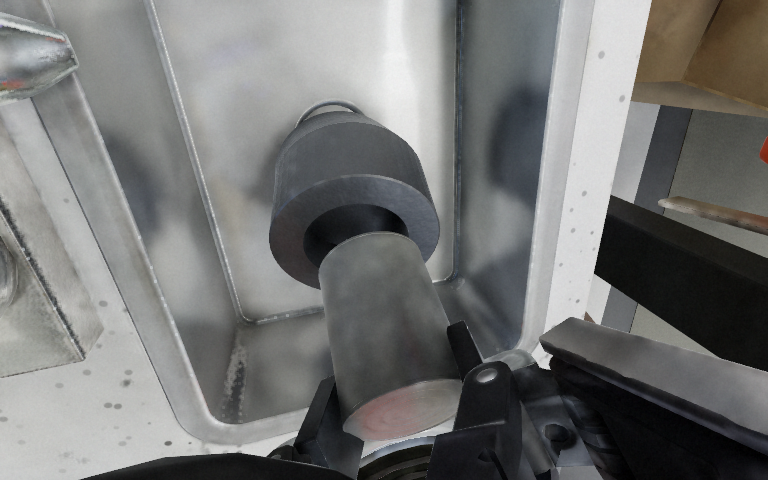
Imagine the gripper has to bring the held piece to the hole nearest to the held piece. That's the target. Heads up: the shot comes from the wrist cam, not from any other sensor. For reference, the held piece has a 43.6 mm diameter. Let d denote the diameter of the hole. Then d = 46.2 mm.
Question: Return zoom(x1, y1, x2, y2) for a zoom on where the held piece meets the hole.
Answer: zoom(230, 130, 540, 440)
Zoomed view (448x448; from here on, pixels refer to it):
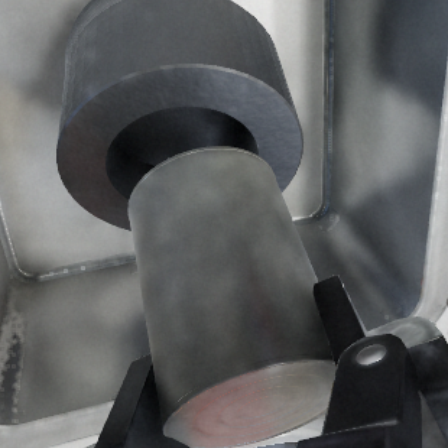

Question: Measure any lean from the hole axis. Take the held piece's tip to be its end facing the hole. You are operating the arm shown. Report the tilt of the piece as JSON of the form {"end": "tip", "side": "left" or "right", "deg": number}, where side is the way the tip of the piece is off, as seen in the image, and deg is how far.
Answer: {"end": "tip", "side": "left", "deg": 7}

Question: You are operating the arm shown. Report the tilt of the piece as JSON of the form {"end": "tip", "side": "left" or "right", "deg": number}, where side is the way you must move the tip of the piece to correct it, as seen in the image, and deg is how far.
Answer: {"end": "tip", "side": "right", "deg": 7}

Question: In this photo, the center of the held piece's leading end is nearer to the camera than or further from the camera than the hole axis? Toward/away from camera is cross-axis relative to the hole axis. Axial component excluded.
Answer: further

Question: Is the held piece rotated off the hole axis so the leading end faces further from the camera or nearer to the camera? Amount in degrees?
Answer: 0 degrees

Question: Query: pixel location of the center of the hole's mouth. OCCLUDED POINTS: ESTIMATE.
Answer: (183,164)

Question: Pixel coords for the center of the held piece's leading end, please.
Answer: (203,200)

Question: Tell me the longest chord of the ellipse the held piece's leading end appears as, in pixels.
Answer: 151

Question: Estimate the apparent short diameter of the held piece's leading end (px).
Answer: 96

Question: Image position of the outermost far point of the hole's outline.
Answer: (189,211)

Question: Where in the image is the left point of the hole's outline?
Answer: (106,173)

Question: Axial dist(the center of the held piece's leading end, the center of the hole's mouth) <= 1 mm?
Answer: no

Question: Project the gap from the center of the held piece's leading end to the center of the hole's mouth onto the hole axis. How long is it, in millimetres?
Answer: 13.3 mm

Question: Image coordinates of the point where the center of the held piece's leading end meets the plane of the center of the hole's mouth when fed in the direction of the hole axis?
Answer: (199,166)
